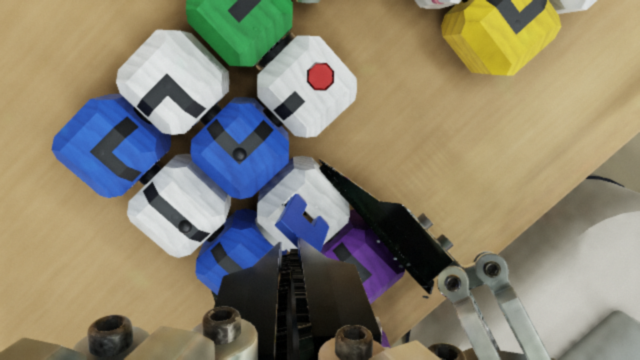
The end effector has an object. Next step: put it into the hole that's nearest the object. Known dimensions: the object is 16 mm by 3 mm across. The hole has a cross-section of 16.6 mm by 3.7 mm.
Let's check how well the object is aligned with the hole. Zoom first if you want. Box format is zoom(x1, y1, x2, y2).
zoom(240, 120, 380, 260)
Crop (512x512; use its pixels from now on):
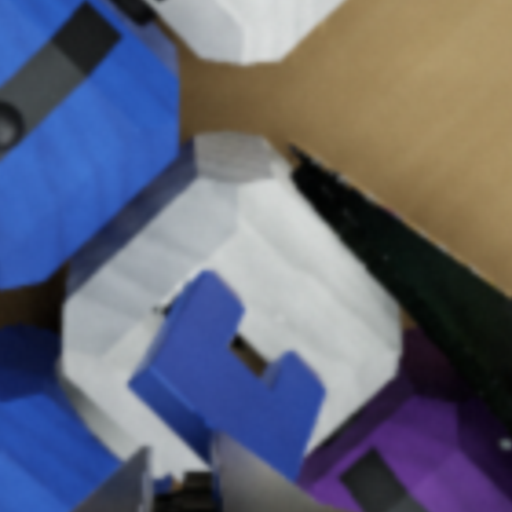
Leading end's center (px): [262, 325]
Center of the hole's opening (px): [235, 358]
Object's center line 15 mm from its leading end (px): [227, 402]
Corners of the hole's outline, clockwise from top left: [160, 313], [189, 286], [308, 401], [279, 427]
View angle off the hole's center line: 20.7°
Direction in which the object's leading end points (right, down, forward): [0.18, -0.37, 0.91]
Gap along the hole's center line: 8.1 mm

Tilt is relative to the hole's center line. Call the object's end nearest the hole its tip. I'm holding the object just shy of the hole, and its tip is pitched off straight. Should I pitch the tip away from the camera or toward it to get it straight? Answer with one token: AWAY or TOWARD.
AWAY

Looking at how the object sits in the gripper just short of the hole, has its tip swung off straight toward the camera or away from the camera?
Its tip has swung 4.3° toward the camera.

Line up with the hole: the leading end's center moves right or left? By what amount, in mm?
3.0 mm left

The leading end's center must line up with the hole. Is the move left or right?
Left

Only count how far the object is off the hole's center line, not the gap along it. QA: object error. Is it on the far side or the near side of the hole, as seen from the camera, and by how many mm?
Near side, 5.8 mm
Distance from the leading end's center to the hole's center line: 6.5 mm
